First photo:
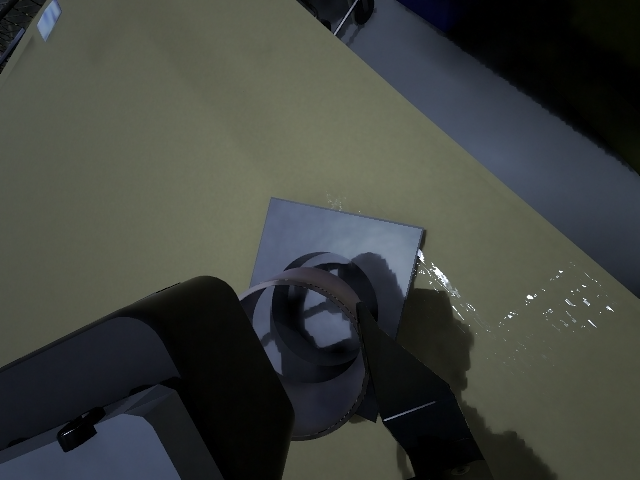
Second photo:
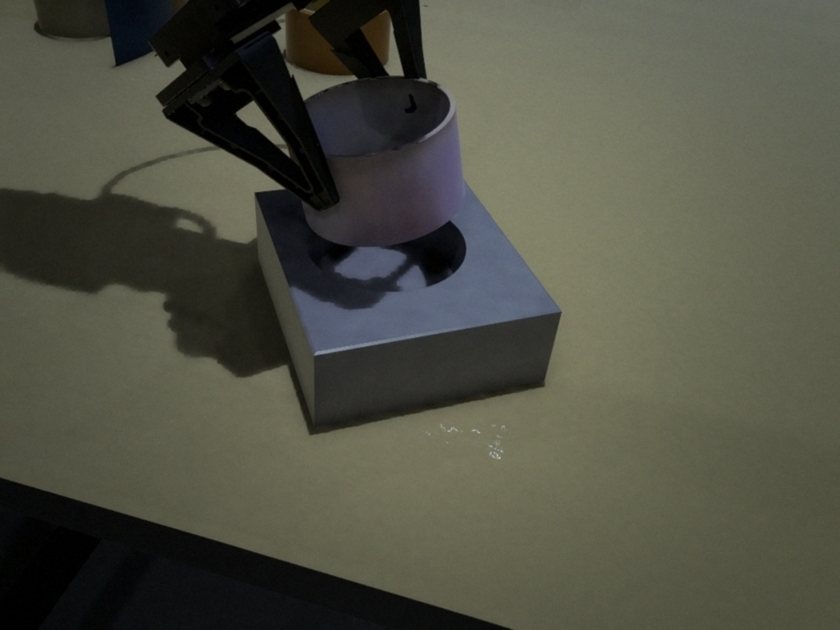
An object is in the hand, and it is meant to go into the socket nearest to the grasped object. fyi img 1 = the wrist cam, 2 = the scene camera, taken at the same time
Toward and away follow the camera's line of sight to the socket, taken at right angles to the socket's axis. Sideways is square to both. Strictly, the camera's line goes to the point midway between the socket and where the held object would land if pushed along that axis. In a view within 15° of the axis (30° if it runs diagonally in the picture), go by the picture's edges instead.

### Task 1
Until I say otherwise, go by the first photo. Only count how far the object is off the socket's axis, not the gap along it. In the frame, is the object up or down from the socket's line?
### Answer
It's down from the line in the frame.

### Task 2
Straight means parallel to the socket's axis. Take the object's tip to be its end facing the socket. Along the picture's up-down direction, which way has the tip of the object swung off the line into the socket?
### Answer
Upward

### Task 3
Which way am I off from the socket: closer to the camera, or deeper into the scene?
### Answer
Deeper into the scene.

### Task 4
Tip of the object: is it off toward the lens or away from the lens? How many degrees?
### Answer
Away from the lens, 6°
